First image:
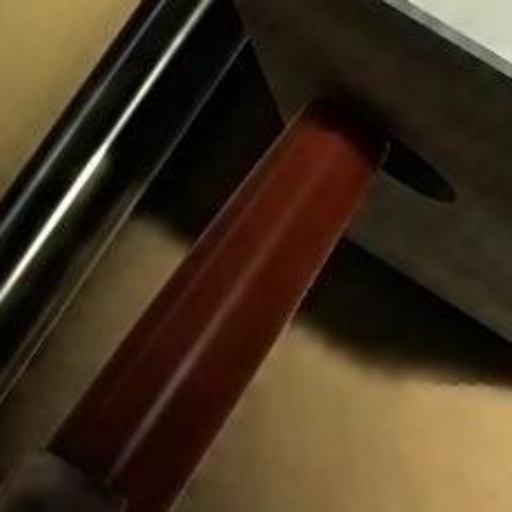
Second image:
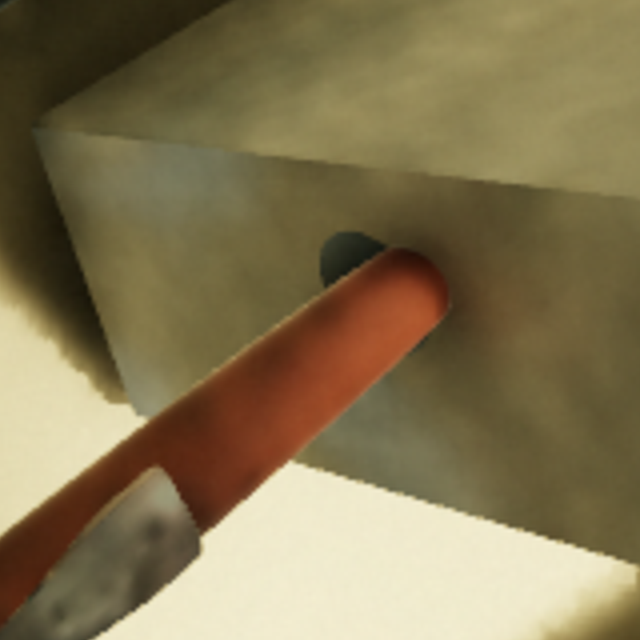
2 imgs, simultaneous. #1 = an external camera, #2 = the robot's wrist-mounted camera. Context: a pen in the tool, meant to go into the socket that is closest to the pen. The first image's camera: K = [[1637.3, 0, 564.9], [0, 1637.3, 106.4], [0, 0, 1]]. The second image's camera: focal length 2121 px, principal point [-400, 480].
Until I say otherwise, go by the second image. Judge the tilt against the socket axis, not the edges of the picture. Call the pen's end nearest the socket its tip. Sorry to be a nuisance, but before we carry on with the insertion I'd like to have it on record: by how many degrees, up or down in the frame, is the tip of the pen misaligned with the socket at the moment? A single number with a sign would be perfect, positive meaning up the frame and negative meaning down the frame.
+4°

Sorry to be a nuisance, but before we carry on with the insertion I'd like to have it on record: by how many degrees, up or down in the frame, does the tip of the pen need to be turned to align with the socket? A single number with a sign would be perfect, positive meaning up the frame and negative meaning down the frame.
-4°

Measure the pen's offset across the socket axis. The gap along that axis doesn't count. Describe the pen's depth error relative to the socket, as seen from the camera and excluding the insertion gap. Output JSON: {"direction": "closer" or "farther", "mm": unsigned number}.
{"direction": "closer", "mm": 7.5}

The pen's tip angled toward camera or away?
away

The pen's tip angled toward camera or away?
away
